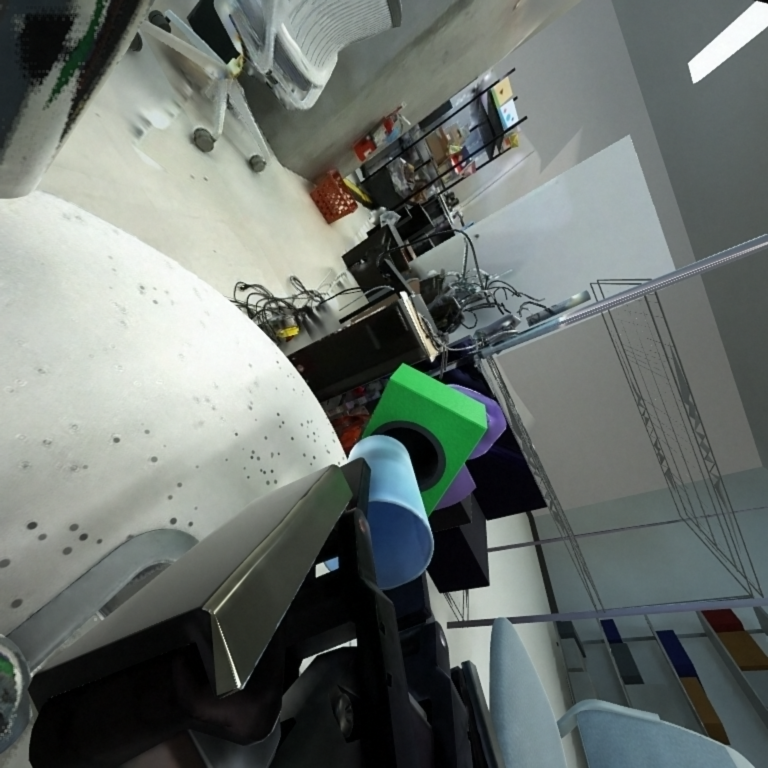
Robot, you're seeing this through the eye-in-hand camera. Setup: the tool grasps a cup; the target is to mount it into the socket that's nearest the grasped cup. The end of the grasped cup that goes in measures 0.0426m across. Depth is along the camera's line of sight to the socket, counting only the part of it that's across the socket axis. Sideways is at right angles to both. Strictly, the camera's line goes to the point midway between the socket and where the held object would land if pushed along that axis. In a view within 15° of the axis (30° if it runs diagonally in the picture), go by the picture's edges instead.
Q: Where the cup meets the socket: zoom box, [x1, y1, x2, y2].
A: [260, 340, 510, 590]
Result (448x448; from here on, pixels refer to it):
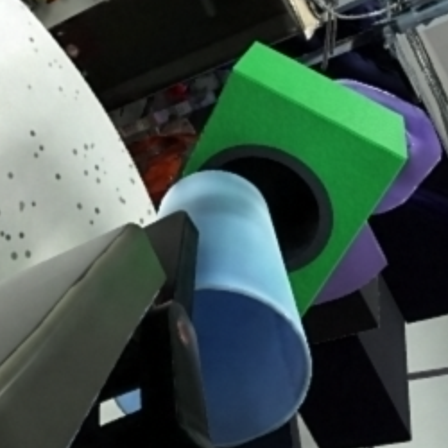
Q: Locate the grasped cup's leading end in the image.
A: x=213, y=218
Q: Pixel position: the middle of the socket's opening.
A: x=258, y=211
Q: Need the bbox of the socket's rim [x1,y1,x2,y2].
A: [200, 156, 319, 263]
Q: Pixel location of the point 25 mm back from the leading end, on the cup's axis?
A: x=212, y=263
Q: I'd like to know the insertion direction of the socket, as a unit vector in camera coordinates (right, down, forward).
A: [0.26, -0.30, 0.92]
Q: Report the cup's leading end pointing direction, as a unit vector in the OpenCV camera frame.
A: [0.01, -0.30, 0.95]
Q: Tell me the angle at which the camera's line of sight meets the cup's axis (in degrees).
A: 32
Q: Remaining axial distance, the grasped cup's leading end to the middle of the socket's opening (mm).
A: 15.0 mm
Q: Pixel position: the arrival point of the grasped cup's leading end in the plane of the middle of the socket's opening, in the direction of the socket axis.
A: x=225, y=197
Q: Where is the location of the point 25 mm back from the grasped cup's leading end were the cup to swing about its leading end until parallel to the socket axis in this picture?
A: x=191, y=261
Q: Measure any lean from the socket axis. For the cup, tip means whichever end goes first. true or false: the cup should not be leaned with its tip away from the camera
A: true
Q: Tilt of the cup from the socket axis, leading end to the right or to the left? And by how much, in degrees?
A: 14° left
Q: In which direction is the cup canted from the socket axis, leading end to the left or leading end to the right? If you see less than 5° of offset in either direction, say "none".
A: left
